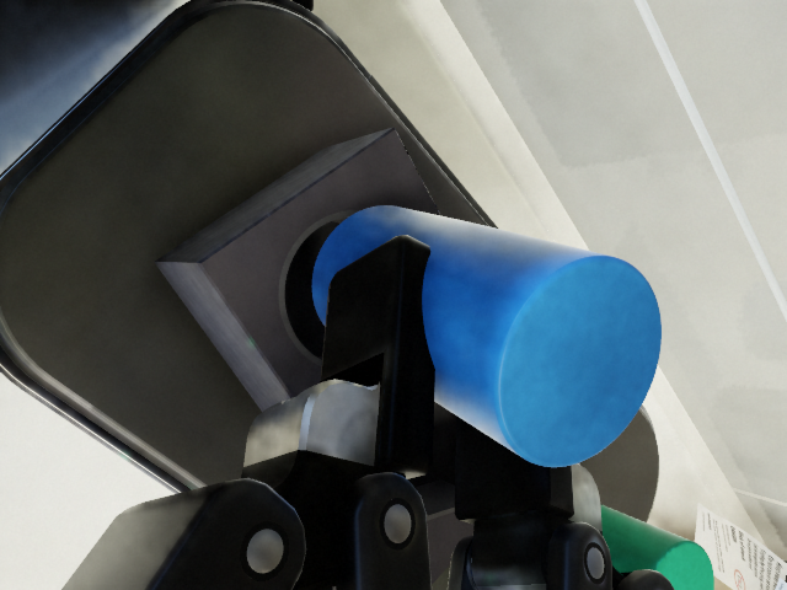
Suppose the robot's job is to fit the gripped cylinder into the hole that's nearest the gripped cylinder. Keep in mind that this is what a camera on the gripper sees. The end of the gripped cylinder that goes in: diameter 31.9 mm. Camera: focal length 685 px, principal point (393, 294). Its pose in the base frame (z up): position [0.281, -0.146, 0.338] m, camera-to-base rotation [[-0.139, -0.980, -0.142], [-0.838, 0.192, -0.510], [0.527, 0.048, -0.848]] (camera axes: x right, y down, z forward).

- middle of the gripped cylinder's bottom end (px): (378, 277)
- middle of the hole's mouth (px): (355, 291)
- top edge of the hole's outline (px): (361, 215)
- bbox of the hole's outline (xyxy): [284, 216, 418, 365]
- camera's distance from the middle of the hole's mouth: 15.1 cm
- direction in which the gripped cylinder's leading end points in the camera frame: [-0.49, -0.24, 0.84]
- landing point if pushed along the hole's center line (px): (364, 276)
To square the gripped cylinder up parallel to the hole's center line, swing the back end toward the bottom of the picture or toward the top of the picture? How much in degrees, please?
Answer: up, 11°
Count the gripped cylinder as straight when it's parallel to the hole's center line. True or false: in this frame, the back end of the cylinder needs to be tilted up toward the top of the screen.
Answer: True
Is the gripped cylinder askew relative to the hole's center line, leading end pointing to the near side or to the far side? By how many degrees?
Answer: far side, 1°
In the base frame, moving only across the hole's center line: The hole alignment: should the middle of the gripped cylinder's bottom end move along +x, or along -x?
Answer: -x
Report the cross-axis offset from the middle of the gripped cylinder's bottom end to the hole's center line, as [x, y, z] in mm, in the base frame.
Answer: [-2.9, 2.6, 0.0]
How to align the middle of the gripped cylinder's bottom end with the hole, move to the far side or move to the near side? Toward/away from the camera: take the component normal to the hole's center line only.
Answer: near side
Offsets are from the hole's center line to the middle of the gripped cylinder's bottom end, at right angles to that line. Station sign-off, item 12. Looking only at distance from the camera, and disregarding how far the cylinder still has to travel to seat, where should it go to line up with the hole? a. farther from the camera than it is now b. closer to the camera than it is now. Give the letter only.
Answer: b
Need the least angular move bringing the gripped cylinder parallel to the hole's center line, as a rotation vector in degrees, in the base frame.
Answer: [3, 11, 0]
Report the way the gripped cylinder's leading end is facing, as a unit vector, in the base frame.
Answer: [0.18, -0.06, -0.98]
